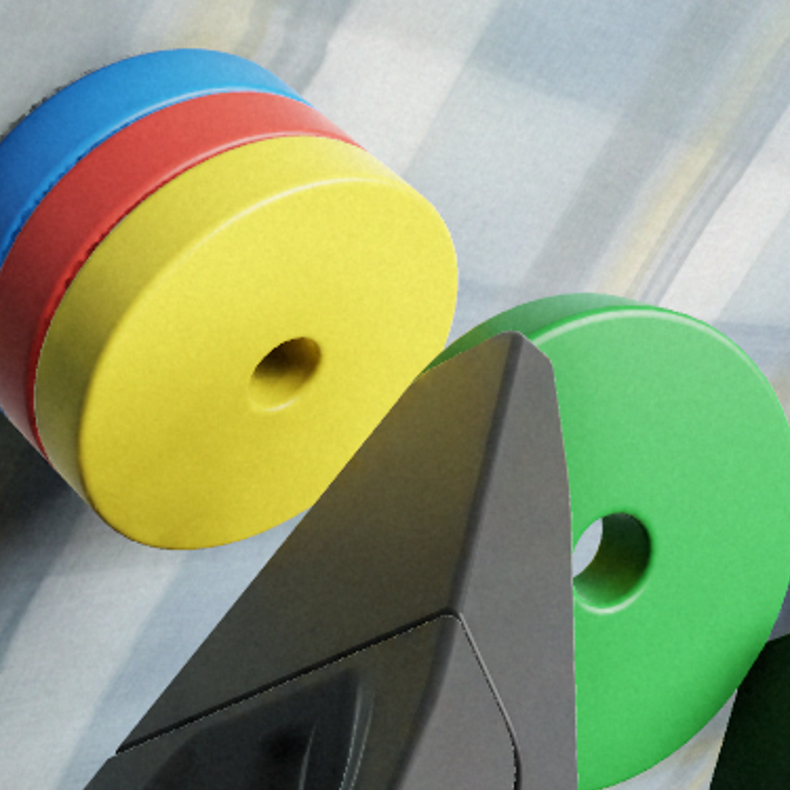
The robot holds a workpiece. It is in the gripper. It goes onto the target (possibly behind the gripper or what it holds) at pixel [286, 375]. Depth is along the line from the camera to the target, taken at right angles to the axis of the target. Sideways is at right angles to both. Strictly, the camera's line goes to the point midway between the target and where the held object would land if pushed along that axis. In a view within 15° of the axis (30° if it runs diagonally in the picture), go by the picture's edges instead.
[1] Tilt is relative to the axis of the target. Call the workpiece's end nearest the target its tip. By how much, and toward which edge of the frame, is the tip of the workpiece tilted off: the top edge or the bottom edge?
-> 9° toward the bottom edge
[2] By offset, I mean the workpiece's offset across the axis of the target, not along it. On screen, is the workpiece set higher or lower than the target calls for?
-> higher
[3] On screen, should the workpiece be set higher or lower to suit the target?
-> lower
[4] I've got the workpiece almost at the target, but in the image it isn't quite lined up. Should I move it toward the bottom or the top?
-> bottom
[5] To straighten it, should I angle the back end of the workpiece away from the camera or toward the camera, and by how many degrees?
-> Away from the camera, 28 degrees
